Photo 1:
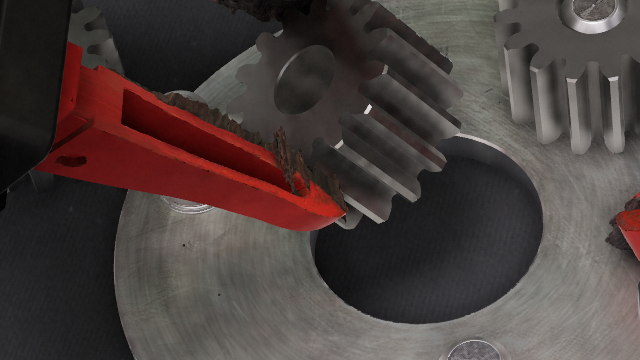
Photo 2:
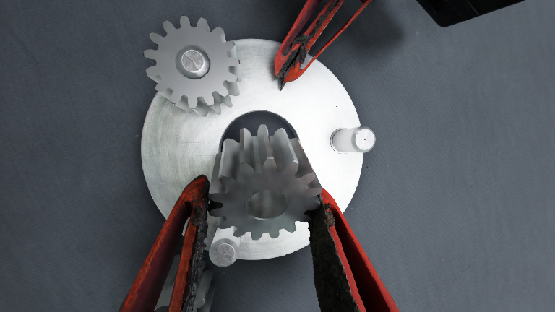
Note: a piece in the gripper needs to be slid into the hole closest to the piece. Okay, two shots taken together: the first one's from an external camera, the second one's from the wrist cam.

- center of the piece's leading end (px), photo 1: [381, 136]
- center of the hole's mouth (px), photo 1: [425, 224]
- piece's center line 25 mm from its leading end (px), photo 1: [305, 80]
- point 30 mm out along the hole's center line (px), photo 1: [409, 138]
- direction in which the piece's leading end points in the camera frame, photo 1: [0.63, 0.43, 0.65]
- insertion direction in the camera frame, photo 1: [0.15, 0.61, 0.78]
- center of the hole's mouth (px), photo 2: [261, 151]
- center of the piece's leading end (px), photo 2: [261, 165]
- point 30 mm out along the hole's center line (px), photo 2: [265, 153]
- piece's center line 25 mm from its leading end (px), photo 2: [267, 205]
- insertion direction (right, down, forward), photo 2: [-0.15, -0.04, 0.99]
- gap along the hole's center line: 29.4 mm
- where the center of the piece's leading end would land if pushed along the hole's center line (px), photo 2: [258, 161]
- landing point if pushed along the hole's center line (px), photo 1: [398, 221]

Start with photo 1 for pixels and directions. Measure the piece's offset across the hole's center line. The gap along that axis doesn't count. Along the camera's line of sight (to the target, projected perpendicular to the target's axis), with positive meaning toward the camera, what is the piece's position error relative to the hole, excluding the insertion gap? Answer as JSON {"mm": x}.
{"mm": -2.2}

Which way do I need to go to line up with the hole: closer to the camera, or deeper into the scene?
Closer to the camera.

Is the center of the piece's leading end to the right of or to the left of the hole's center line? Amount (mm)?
left, 5.6 mm

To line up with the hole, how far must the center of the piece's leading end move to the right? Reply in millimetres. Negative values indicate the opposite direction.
5.6

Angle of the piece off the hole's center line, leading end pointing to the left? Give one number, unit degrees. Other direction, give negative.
-31

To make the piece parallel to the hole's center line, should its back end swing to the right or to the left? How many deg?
right, 31°
